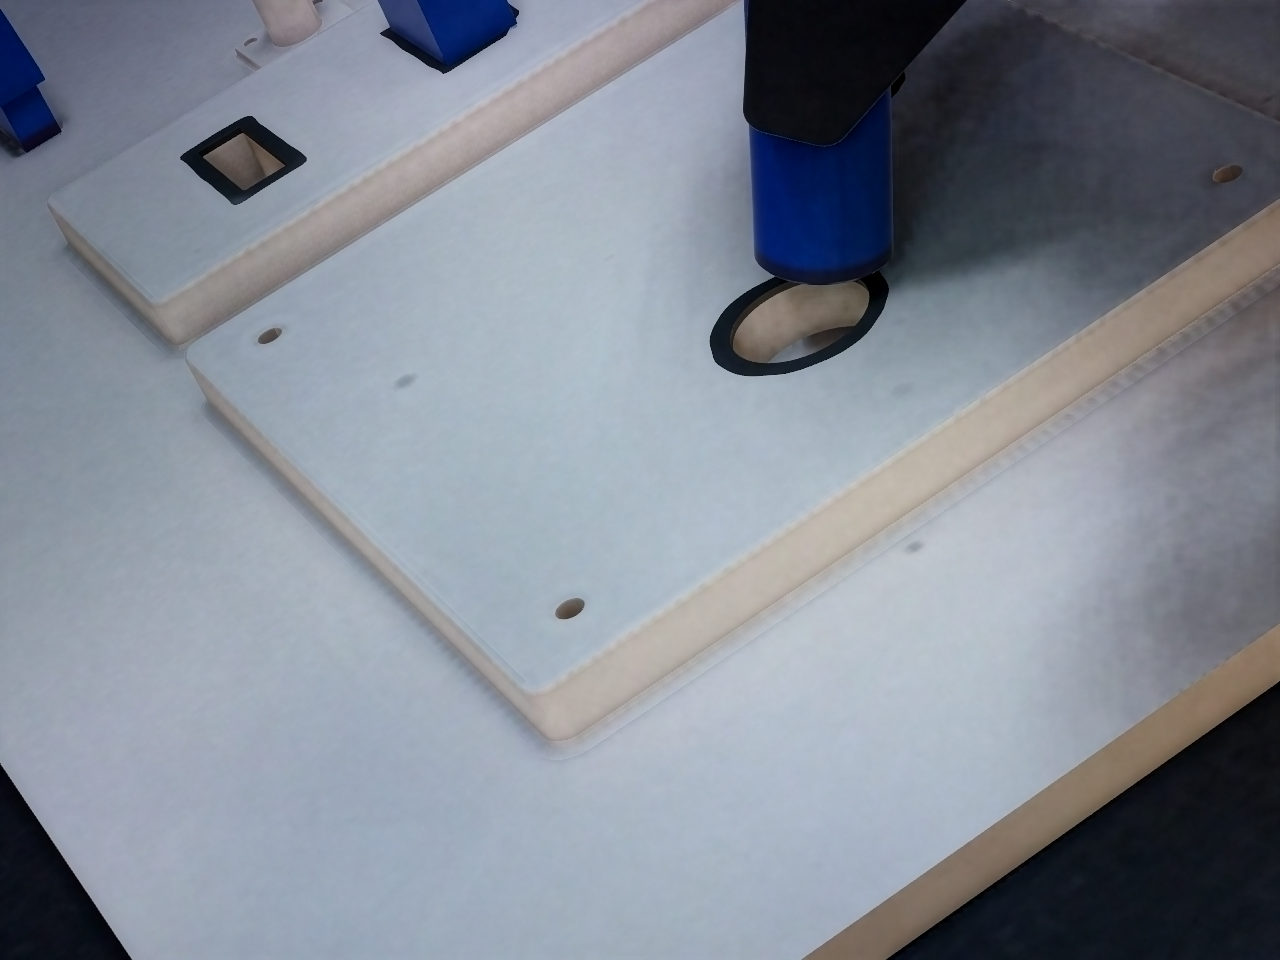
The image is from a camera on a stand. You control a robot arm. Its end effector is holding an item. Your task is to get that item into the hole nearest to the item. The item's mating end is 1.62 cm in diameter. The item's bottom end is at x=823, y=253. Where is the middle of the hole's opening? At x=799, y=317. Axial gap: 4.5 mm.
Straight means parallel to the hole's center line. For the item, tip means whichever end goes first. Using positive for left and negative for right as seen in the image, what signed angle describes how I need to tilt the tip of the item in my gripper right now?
-18°
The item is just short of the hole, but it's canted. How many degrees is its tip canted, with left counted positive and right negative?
+18°
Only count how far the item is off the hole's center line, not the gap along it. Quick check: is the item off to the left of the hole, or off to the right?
It's off to the right.
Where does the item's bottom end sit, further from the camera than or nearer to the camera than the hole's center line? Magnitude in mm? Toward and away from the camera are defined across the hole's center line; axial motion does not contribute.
further, 3.6 mm
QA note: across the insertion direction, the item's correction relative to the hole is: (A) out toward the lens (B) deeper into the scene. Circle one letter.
A
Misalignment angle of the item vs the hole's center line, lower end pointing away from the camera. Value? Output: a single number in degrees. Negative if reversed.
0
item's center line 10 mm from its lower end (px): x=821, y=176
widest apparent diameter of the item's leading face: 139 px
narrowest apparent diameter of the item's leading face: 65 px
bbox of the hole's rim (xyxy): [729, 272, 869, 363]
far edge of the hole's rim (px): x=785, y=282
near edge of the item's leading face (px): x=837, y=286
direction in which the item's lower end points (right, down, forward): [0.06, 0.85, 0.53]
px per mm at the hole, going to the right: 8.6
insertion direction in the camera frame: [0.36, 0.76, 0.53]
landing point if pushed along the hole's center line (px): x=836, y=284
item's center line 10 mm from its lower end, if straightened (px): x=794, y=183
